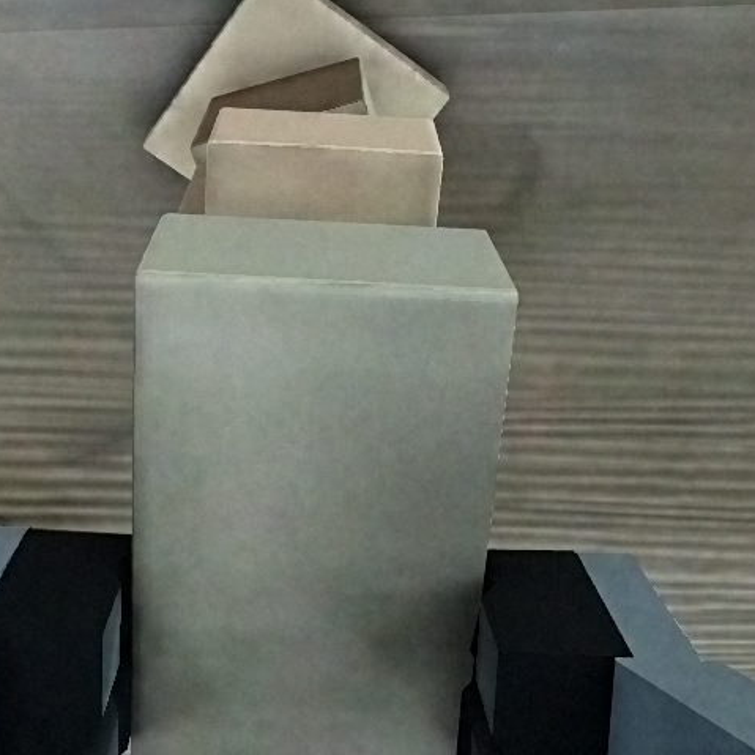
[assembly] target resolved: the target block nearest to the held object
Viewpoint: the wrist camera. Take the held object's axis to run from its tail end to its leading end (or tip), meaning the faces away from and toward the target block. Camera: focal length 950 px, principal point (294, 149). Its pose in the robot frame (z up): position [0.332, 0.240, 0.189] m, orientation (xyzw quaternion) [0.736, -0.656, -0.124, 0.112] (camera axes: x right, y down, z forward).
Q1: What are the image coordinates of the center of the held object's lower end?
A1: (305, 515)

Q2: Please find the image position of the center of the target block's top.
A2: (310, 371)

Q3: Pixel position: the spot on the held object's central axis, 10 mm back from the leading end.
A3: (304, 588)

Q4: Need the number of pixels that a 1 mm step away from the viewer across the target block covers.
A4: 6.7

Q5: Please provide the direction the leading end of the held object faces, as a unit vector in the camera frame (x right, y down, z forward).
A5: [0.01, -0.26, 0.96]

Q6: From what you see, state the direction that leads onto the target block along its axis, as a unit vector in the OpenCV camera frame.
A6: [0.04, -0.33, 0.94]

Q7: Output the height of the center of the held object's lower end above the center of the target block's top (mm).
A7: 31.7 mm

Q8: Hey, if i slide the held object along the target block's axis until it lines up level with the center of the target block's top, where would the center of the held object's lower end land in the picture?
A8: (311, 344)

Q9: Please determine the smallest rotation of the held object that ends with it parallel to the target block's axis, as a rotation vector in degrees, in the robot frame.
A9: [-1, -4, 0]

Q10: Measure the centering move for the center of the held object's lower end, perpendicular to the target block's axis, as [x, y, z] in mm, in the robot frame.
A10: [-4.0, -0.3, 0.0]

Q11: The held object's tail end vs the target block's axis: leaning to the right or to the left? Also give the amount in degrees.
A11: Right, 1 deg

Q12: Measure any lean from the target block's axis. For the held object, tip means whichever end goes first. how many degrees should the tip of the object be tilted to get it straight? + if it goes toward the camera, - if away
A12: +4°

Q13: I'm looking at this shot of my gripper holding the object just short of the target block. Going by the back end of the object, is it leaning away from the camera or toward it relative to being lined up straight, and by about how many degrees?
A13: Toward the camera, 4°

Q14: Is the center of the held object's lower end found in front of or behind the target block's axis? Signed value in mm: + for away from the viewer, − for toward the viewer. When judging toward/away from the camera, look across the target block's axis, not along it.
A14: -4.0

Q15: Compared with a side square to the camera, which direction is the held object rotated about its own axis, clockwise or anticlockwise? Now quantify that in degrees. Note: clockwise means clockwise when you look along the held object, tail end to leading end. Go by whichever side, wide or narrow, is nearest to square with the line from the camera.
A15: Clockwise, 3 deg

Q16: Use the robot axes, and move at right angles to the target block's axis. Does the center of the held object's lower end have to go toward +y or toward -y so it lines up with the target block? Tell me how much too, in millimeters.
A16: -y, 0.3 mm

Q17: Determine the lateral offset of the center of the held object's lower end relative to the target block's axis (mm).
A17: 4.0 mm
